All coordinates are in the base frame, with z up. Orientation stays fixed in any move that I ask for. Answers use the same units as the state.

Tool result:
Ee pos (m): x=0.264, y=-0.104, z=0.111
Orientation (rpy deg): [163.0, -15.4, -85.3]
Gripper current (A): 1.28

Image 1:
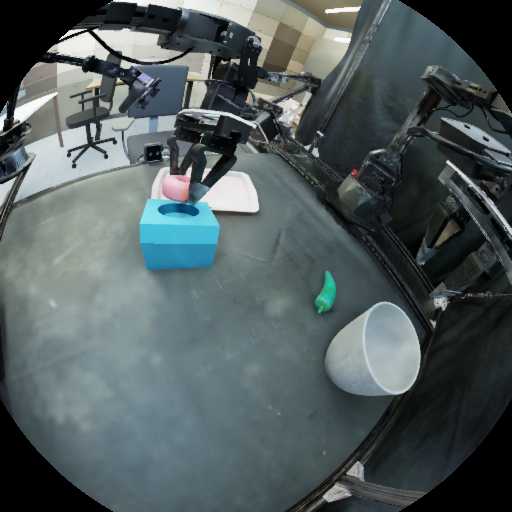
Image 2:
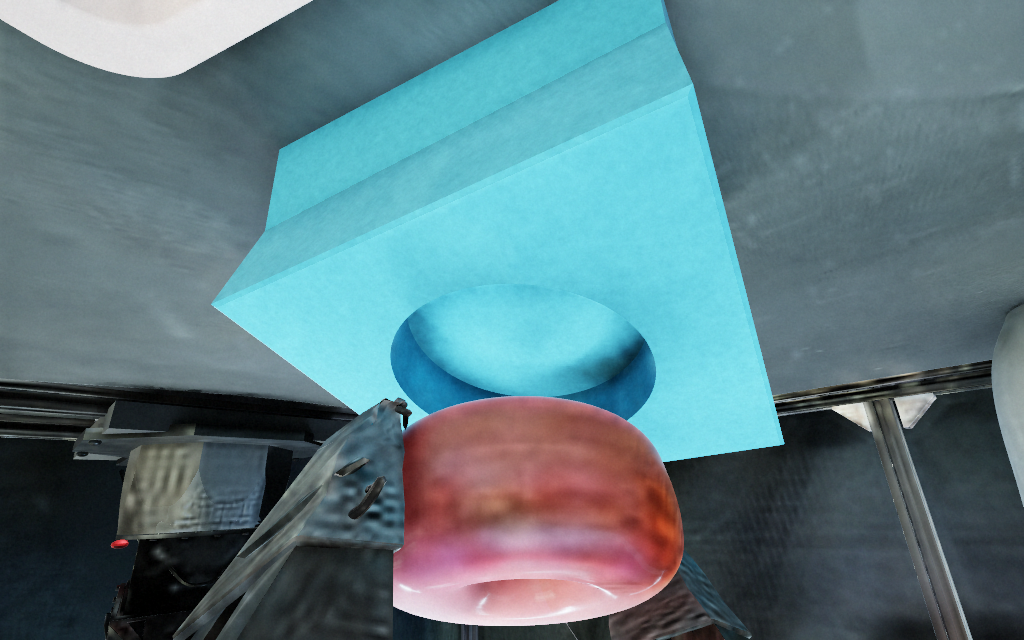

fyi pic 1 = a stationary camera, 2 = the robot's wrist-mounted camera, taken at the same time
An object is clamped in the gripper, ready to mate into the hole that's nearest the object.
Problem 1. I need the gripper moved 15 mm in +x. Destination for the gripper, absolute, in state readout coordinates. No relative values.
x=0.279, y=-0.104, z=0.111
